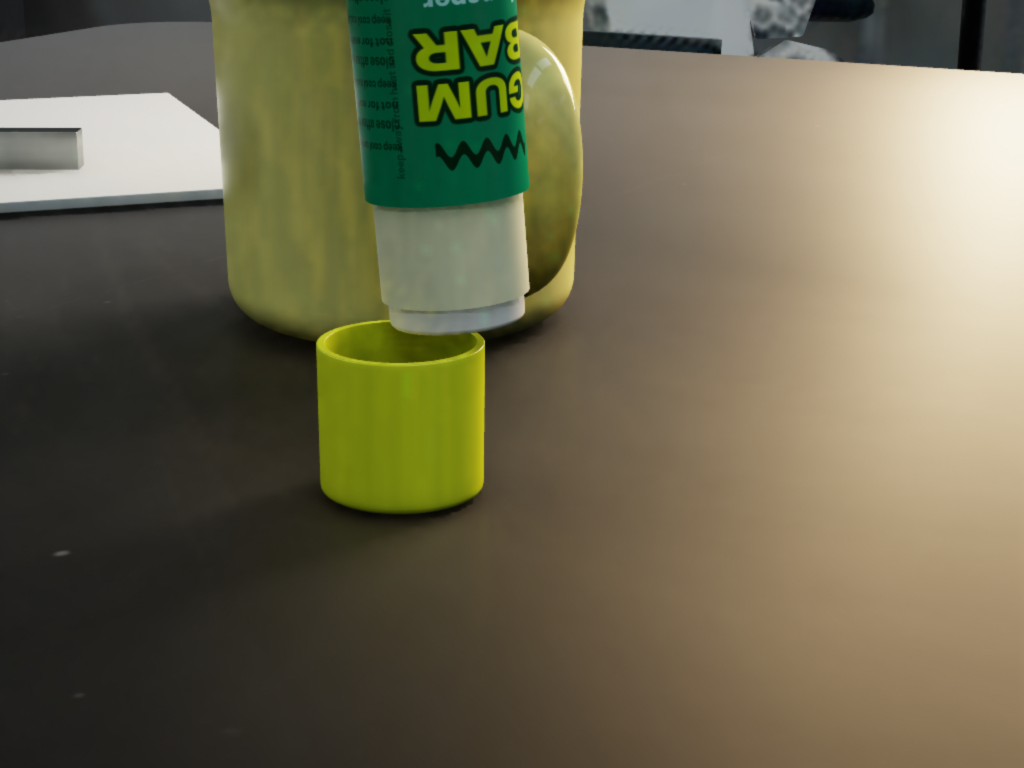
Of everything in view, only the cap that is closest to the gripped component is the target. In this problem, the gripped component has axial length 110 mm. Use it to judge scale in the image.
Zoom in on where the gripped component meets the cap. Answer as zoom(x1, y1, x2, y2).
zoom(120, 0, 730, 610)
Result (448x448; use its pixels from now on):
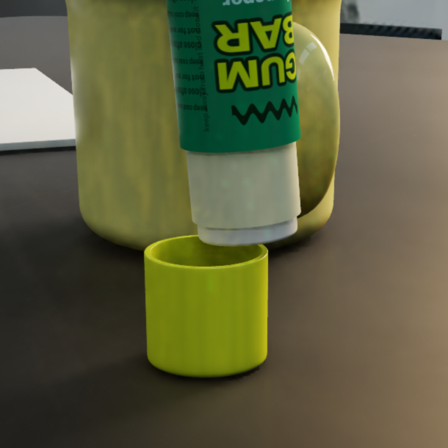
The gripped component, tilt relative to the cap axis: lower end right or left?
Right
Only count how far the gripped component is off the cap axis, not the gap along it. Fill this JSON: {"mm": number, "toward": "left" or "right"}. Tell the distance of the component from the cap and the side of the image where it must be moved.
{"mm": 10.4, "toward": "left"}
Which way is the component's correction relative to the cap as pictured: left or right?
Left
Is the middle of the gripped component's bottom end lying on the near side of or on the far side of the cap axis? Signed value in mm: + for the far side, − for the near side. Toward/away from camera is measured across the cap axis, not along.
3.1
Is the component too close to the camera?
No.
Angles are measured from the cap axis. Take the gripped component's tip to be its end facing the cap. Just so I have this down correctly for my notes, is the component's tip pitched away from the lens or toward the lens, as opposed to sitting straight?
Toward
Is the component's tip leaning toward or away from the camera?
It's leaning toward the camera.
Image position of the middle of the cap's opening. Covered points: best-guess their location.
[206, 250]
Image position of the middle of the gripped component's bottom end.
[248, 234]
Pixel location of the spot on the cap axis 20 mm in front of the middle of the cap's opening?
[205, 171]
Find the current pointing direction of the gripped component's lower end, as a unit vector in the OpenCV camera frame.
[0.07, 0.96, 0.27]
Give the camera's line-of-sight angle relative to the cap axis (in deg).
74°
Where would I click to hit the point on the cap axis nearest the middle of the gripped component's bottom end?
[206, 238]
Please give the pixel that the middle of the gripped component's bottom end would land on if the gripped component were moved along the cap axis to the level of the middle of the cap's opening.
[248, 247]
